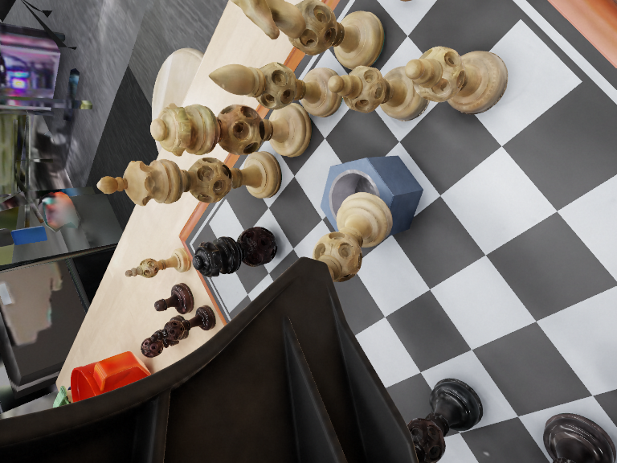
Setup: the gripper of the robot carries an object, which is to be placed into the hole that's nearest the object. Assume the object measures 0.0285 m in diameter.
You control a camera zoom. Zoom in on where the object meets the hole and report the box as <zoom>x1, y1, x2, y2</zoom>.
<zoom>260, 90, 480, 310</zoom>
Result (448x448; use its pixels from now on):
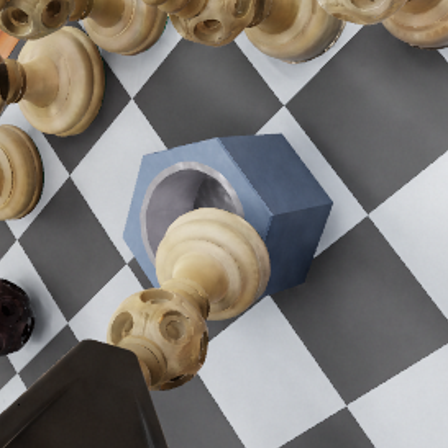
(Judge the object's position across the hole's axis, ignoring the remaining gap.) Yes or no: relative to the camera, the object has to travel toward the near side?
No
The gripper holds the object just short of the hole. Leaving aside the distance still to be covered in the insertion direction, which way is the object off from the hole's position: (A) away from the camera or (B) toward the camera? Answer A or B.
B
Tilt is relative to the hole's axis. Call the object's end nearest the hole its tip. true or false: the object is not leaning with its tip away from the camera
false
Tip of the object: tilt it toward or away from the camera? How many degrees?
Toward, 11°
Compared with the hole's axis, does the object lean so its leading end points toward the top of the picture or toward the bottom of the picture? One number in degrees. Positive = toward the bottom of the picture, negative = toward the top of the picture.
-17
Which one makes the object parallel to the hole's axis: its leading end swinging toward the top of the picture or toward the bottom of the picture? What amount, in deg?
17° down
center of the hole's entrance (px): [190, 227]
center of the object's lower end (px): [216, 259]
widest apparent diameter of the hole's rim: 116 px
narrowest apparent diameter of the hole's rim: 92 px
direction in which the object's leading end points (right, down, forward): [0.43, -0.42, 0.80]
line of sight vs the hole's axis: 36°
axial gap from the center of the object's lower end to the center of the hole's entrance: 7 mm
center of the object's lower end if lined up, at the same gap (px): [175, 230]
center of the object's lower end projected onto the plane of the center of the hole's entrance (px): [230, 256]
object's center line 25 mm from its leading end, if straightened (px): [154, 276]
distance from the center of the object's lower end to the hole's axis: 14 mm
